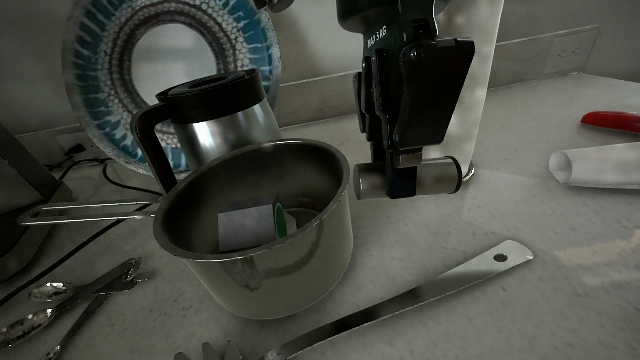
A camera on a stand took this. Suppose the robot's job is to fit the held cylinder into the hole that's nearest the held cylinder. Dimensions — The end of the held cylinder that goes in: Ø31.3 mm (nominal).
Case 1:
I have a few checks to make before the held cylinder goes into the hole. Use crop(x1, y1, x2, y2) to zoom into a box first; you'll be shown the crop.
crop(150, 10, 490, 350)
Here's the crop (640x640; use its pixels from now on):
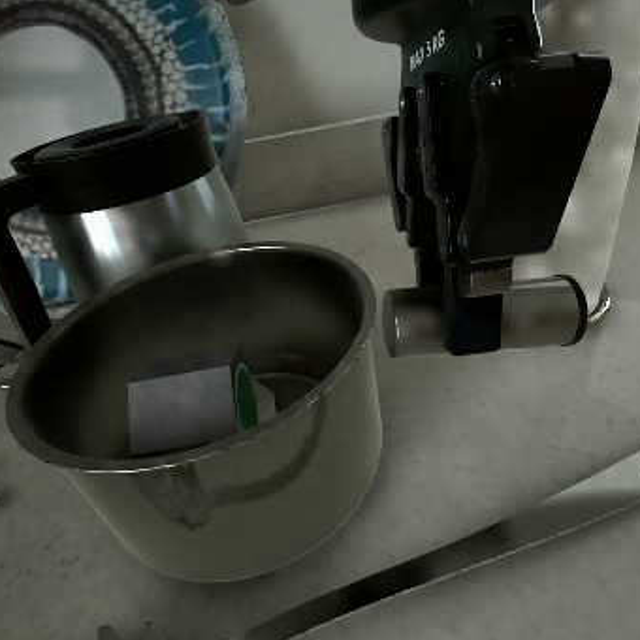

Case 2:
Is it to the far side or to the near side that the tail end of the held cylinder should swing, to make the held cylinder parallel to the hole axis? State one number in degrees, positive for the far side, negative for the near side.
-4

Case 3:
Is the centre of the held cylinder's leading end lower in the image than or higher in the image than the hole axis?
Higher

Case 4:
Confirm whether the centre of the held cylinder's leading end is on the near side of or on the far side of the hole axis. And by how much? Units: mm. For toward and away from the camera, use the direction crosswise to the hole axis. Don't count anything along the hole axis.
Can't tell exactly from this view: somewhere between 11.0 mm to the near side and 5.0 mm to the far side. I'd look again from closer, or from another side.

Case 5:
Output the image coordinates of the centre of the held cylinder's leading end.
[387, 324]

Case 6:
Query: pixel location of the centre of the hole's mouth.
[248, 405]

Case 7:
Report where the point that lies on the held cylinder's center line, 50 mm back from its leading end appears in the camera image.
[497, 315]

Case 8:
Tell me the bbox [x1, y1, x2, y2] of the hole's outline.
[237, 367, 257, 445]

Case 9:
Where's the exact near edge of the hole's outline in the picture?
[238, 410]

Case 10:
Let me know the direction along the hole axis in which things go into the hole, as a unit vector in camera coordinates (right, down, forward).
[-0.98, 0.18, 0.04]

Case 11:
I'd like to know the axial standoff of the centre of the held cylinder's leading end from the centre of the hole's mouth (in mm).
69.9 mm

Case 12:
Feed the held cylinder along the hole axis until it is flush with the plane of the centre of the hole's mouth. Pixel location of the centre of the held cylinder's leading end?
[236, 351]
